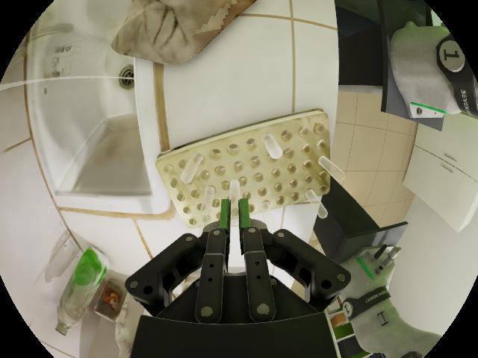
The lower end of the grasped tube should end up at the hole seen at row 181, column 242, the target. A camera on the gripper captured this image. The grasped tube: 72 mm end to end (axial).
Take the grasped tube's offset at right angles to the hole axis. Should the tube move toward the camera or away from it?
away
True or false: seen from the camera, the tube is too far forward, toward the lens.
True
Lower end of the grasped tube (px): (234, 184)
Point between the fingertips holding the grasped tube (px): (234, 209)
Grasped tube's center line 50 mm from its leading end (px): (234, 209)
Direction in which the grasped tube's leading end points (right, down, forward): [-0.02, -0.43, 0.90]
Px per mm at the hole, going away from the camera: 0.7
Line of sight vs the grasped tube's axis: 27°
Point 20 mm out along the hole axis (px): (243, 190)
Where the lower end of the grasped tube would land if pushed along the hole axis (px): (234, 179)
